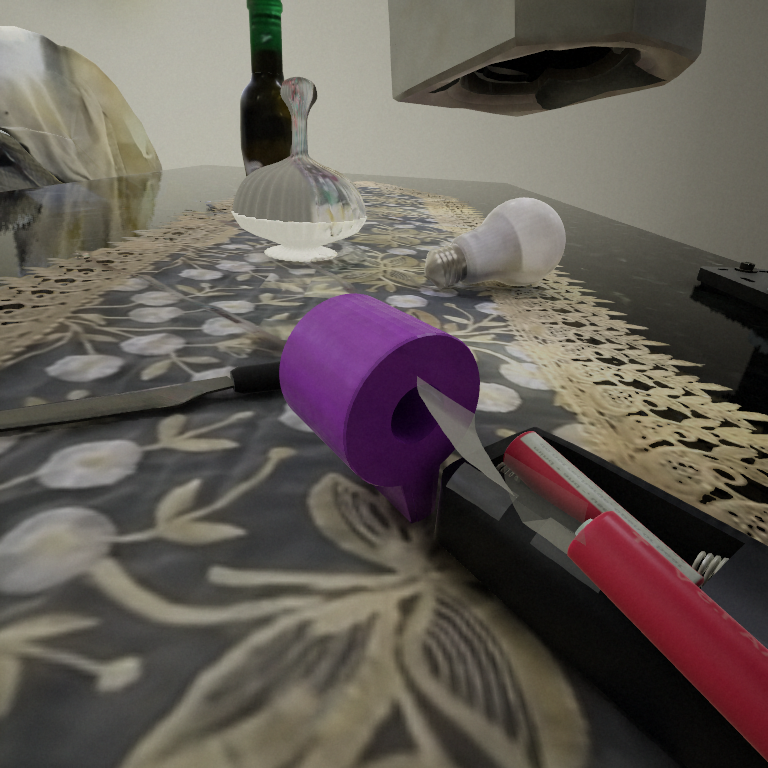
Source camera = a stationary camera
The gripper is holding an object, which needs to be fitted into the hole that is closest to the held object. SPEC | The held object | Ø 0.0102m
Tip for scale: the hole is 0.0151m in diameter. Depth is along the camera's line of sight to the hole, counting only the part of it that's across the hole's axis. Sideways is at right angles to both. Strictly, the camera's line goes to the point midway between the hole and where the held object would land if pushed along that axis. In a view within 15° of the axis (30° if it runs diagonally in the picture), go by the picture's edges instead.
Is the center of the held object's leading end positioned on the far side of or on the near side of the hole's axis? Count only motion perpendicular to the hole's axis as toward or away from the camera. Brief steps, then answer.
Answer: Leading end at [583, 526], hole at [418, 414]
Gap along the axis ≈ 44.8 mm
Pushed straight in, it lands at [416, 409]
Its miss has a component of 4.7 px to the near side
Scale that way ≈ 2.95 px/mm
Offset = 4.7 / 2.95 = 1.6 mm
Answer: Near side
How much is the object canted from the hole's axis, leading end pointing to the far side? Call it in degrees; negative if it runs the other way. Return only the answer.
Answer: -10
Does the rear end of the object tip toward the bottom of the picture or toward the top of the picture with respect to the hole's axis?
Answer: Down
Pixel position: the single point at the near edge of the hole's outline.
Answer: [399, 401]
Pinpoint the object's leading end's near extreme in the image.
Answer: [576, 523]
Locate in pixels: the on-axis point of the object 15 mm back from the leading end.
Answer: [664, 604]
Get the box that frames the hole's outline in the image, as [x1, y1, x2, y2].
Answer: [391, 384, 443, 443]
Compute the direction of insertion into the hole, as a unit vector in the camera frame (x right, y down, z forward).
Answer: [-0.56, -0.39, 0.73]
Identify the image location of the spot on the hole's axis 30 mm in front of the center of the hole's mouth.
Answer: [516, 484]
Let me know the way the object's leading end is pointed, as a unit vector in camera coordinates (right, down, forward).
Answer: [-0.55, -0.59, 0.60]
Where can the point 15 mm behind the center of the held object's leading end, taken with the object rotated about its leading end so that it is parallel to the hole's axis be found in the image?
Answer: [673, 589]
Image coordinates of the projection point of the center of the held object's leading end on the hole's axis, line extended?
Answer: [583, 532]
